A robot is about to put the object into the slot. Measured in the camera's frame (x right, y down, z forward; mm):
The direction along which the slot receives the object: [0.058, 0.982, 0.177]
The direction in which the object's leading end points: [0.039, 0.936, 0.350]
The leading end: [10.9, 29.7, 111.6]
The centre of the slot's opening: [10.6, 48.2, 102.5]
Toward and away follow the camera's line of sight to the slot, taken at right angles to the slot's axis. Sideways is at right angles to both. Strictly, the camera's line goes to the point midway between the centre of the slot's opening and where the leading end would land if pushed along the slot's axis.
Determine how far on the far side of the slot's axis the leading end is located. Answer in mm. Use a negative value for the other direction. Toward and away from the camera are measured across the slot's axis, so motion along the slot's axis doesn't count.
12.2
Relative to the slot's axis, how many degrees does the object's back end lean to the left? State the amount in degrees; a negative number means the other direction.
-2
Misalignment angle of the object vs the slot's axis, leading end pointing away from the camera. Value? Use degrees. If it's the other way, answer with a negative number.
10
